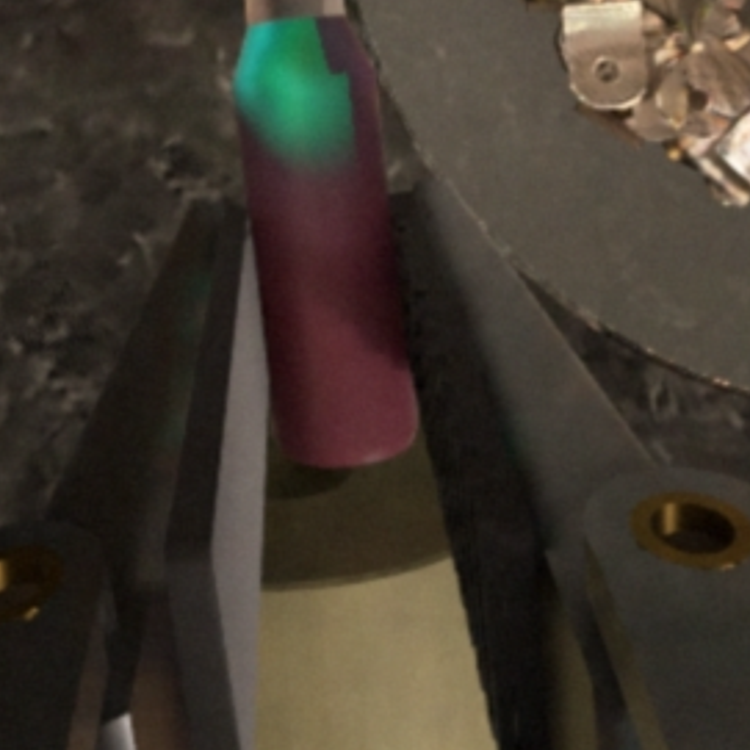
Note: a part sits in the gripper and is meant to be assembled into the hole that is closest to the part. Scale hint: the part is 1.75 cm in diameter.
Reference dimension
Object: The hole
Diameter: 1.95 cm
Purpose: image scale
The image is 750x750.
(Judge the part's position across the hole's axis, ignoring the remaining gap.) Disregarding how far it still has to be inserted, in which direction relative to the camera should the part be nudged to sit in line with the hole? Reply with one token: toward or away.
away
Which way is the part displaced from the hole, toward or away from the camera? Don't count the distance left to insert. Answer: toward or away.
toward
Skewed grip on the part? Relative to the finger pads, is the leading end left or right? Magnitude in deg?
0°
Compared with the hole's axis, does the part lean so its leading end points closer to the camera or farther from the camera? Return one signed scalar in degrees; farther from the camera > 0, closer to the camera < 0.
-1
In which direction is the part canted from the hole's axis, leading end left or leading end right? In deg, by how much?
right, 3°
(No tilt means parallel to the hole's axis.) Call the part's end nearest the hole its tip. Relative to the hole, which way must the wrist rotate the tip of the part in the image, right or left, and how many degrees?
Left, 3 degrees
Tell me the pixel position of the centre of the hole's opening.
(282, 471)
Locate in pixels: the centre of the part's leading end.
(346, 441)
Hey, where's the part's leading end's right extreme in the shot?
(418, 434)
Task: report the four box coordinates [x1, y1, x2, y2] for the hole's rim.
[213, 446, 351, 499]
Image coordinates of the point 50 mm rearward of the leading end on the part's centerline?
(297, 29)
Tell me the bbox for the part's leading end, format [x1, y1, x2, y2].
[275, 417, 418, 468]
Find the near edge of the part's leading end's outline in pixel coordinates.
(350, 468)
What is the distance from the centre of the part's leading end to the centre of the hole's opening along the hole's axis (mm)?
11.9 mm
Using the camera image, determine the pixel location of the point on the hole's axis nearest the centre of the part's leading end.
(277, 387)
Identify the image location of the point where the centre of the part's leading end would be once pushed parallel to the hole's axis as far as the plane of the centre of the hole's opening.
(353, 541)
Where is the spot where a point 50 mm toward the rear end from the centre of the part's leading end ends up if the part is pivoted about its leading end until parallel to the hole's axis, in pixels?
(319, 27)
